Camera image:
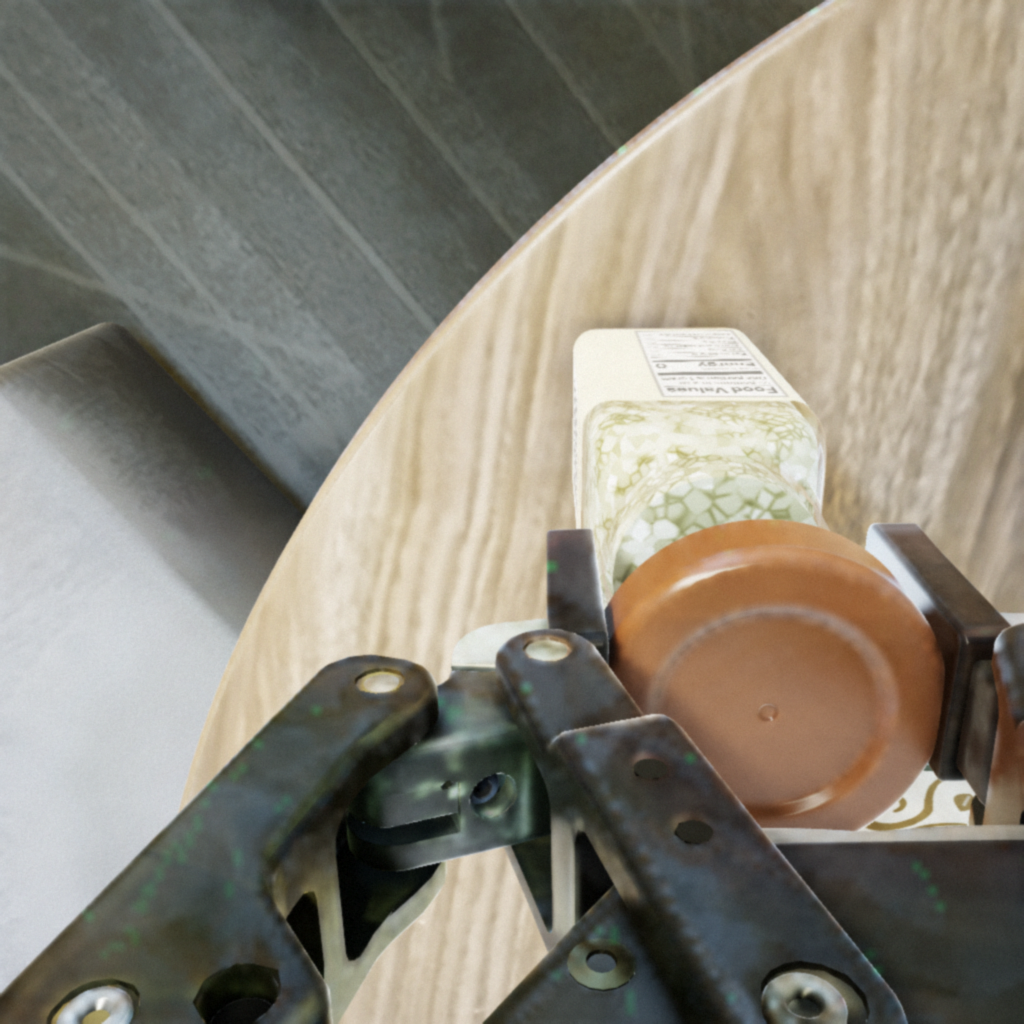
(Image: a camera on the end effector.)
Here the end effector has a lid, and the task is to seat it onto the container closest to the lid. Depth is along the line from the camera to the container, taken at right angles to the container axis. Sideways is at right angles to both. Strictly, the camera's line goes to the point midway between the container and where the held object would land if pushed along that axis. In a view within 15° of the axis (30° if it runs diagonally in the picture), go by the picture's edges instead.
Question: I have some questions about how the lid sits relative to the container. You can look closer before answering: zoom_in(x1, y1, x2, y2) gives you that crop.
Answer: zoom_in(444, 430, 1024, 1010)
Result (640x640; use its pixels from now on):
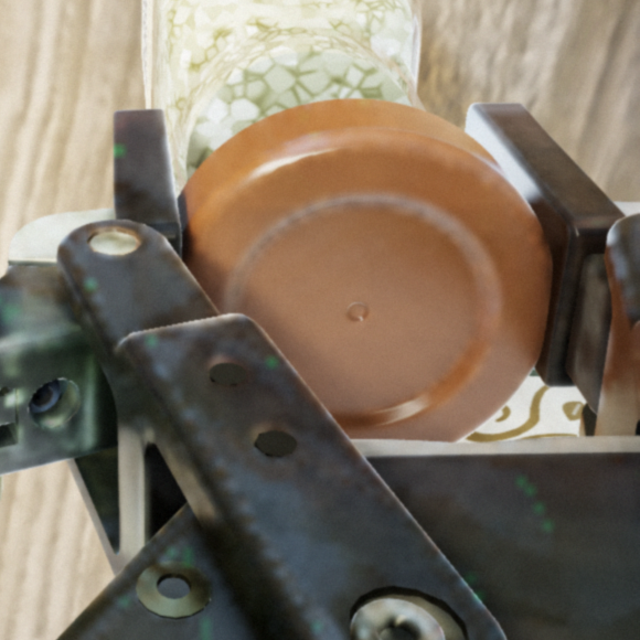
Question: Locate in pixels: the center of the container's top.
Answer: (305, 166)
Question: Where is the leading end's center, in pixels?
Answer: (341, 266)
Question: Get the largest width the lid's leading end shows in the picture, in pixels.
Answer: 370 px
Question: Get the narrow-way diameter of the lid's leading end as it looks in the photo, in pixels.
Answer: 319 px
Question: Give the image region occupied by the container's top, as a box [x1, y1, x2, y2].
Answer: [177, 45, 436, 279]
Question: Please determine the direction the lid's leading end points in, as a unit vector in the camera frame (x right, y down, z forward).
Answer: [0.03, -0.34, 0.94]
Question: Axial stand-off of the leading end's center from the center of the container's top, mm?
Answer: 25.5 mm
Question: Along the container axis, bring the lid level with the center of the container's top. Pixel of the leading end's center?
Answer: (308, 180)
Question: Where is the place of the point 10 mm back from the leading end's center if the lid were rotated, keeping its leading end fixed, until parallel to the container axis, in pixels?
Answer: (357, 308)
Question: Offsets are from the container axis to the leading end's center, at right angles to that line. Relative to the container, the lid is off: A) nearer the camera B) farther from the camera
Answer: B
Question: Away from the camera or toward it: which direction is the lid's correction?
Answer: Toward the camera.
